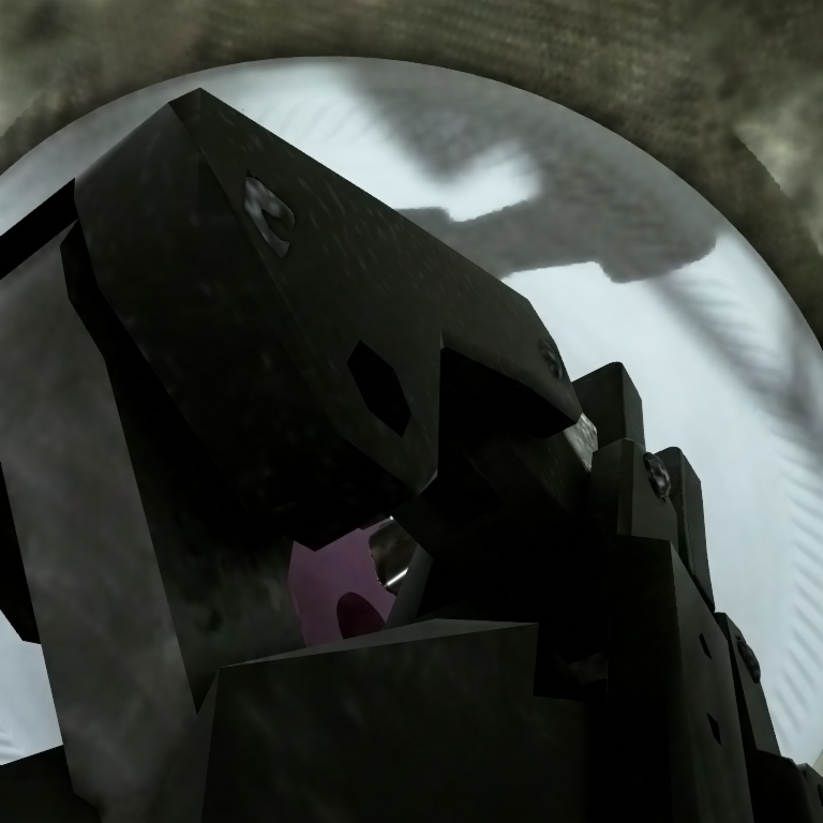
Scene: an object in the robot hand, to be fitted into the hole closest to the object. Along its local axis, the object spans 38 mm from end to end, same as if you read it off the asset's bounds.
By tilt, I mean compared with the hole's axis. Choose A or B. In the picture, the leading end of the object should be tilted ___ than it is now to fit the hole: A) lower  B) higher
A

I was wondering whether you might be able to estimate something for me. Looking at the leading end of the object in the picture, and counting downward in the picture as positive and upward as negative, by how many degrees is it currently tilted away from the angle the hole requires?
-5°

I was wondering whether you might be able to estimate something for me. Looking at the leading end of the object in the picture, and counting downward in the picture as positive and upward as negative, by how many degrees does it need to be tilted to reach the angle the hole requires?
+5°

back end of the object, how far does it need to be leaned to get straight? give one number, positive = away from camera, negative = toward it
+6°

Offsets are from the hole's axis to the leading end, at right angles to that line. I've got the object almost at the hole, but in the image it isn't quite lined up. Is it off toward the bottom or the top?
top
